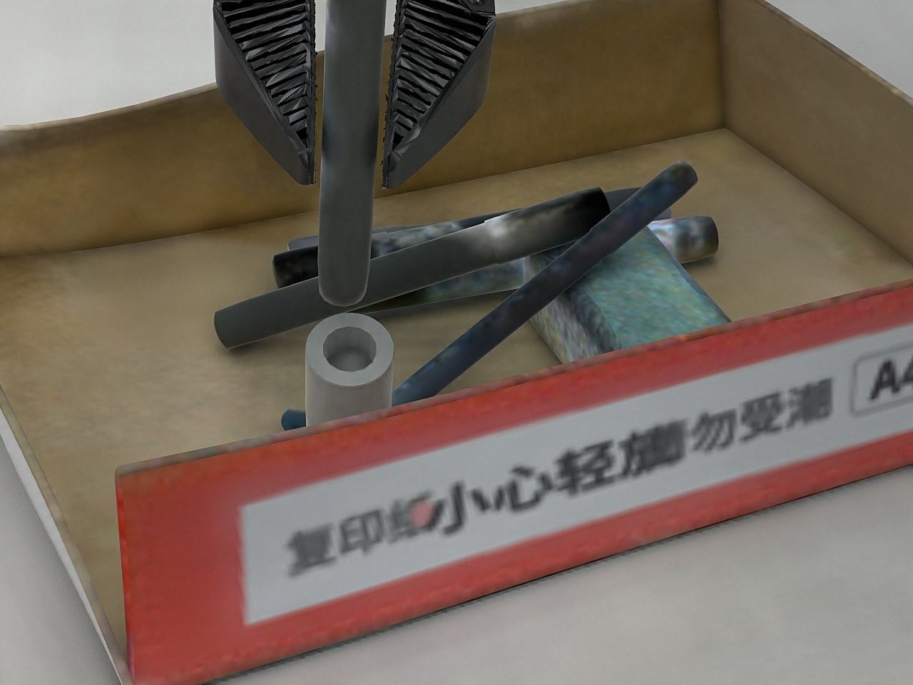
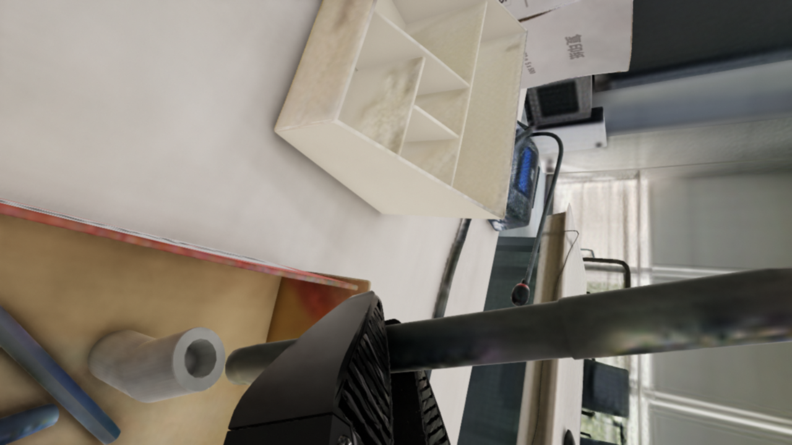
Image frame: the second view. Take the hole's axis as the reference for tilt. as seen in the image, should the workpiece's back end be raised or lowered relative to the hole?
it should be raised.
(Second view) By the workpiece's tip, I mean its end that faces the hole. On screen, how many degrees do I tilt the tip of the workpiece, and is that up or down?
5°, down
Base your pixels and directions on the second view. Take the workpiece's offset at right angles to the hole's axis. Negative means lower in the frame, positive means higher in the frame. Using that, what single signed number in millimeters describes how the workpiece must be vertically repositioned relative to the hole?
+6.7 mm
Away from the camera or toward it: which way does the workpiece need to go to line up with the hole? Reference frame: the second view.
away
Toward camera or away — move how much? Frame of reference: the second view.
1.4 mm away from the camera.
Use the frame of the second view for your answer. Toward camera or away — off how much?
1.4 mm toward the camera.
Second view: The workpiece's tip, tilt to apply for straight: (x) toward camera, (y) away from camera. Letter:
x
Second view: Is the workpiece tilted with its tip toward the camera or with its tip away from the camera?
It's tilted 4° with its tip away from the camera.
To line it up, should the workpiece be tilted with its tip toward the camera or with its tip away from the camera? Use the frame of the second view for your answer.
Tilt it 4° with its tip toward the camera.
